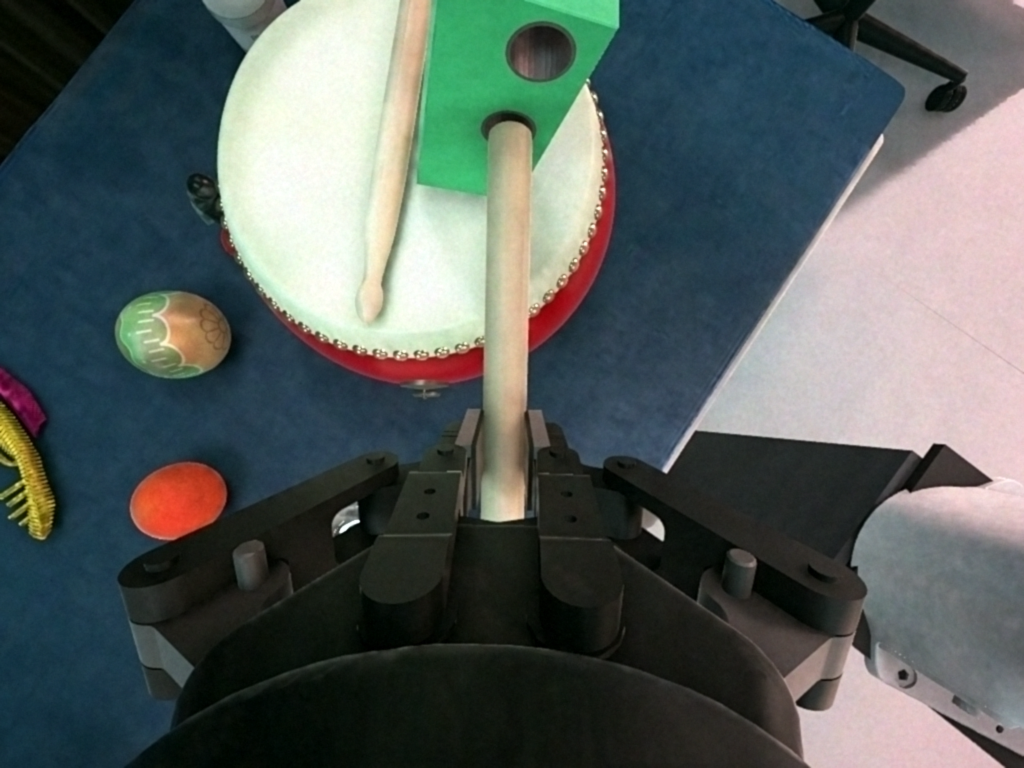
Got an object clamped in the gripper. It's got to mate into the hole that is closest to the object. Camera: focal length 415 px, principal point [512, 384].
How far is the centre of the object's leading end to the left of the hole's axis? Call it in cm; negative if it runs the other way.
-0.07

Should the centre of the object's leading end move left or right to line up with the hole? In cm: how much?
left, 0.07 cm

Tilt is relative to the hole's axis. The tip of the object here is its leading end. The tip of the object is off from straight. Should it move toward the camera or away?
away

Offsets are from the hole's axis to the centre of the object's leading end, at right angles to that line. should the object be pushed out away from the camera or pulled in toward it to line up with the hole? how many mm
pushed out away from the camera, 7.7 mm
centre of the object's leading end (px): [510, 129]
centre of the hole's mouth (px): [508, 130]
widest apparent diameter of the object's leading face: 40 px
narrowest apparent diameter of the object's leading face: 23 px
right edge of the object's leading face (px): [530, 130]
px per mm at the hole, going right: 2.5
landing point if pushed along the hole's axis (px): [510, 116]
